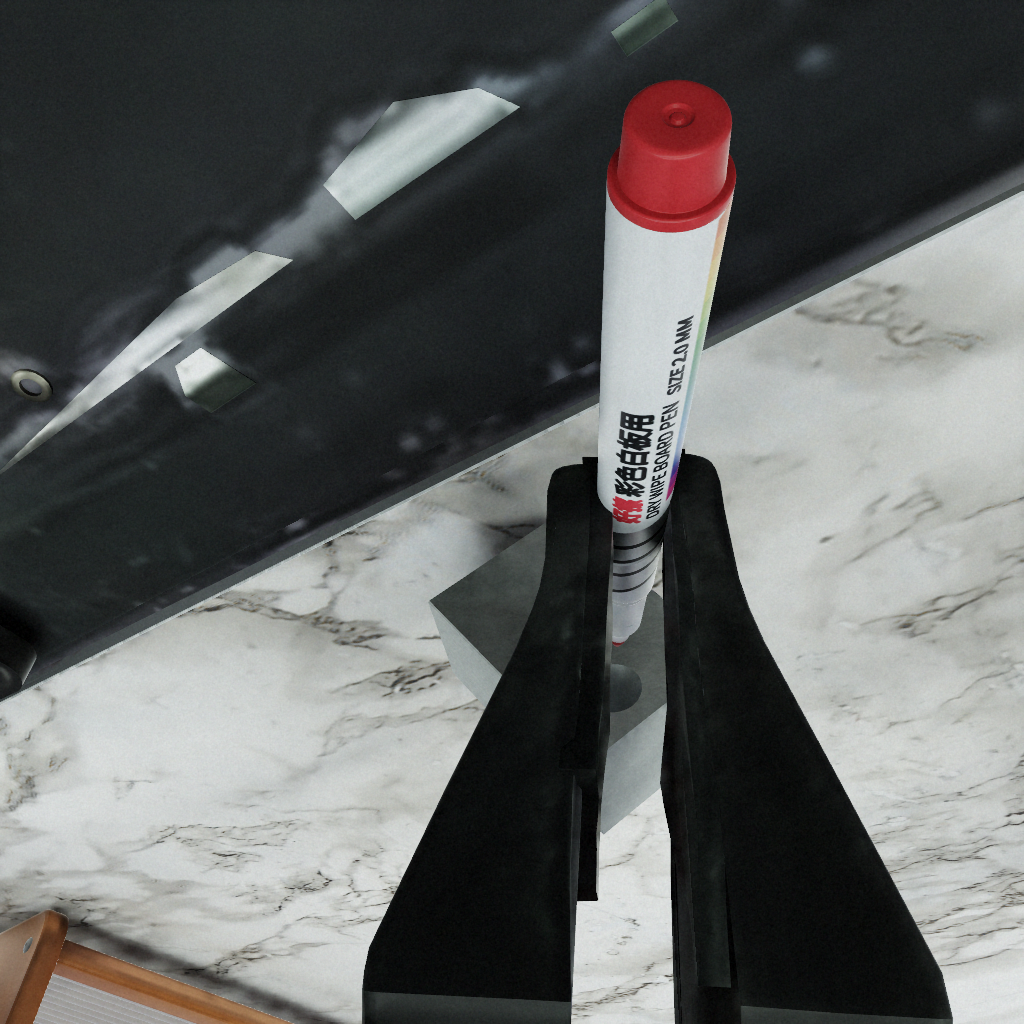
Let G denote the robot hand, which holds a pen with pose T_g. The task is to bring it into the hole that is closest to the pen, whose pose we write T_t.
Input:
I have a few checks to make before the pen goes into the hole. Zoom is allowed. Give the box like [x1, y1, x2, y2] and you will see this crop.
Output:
[490, 460, 750, 720]
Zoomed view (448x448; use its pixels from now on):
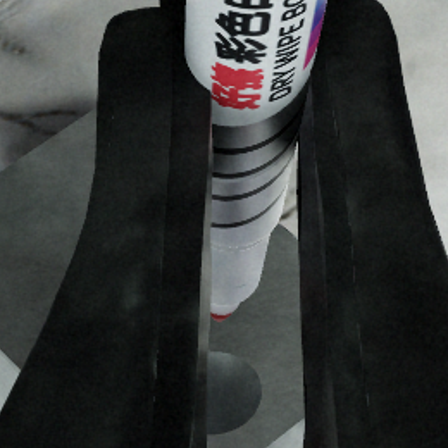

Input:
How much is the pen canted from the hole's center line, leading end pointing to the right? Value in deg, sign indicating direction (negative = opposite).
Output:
-5

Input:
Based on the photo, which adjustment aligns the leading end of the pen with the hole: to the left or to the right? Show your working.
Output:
Leading end at (218, 315), hole at (212, 392)
Gap along the axis ≈ 15.4 mm
Pushed straight in, it lands at (230, 390)
Its miss has a component of 18.5 px to the right
Scale that way ≈ 8.05 px/mm
Offset = 18.5 / 8.05 = 2.3 mm
So: left

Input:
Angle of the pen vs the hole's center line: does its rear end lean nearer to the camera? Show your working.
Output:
Leading end at (218, 315)
50 mm back along its center line: (238, 146)
If it were straight, that would be at (170, 6)
The difference has a component of 125.3 px nearer to the camera
At about 7.38 px/mm, that's 125.3 / 7.38 = 17.0 mm
Its rear end leans asin(17.0 / 50) = 20° that way, so its leading end points further from the camera
So: yes
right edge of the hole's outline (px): (261, 385)
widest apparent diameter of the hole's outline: 99 px
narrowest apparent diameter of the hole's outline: 82 px
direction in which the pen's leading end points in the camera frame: [0.06, 0.43, 0.90]
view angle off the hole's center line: 35°
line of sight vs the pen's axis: 18°
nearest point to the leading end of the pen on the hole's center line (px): (199, 317)
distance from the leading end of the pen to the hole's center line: 2.3 mm
